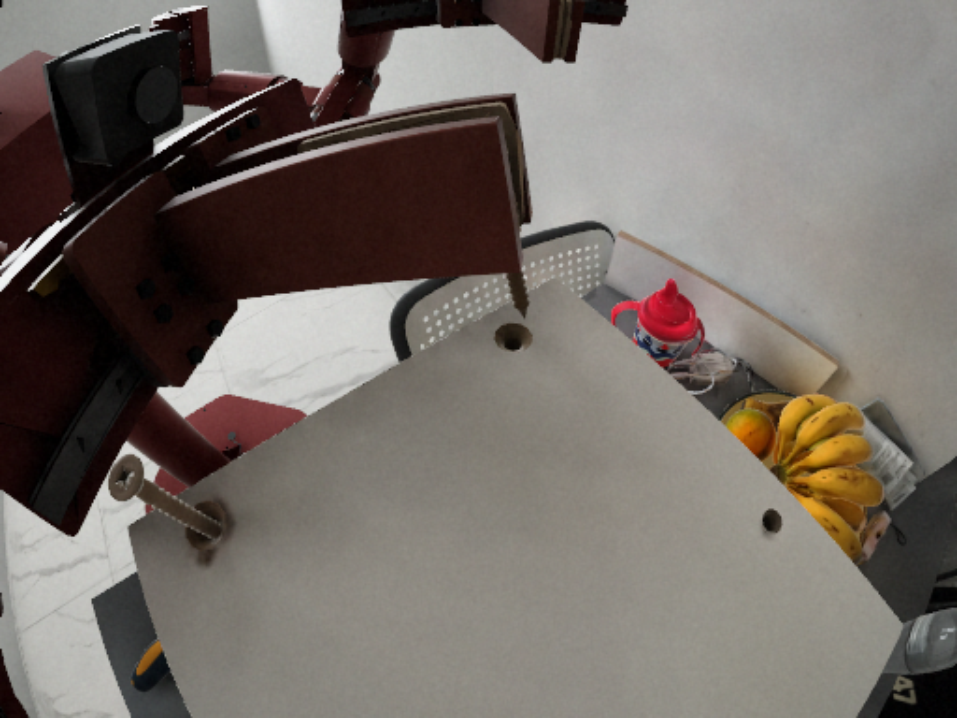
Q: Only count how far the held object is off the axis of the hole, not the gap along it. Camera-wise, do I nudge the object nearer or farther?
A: nearer
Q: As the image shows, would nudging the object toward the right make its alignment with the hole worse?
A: Yes
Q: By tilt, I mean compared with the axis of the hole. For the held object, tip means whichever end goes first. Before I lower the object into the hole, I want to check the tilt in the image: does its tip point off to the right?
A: Yes
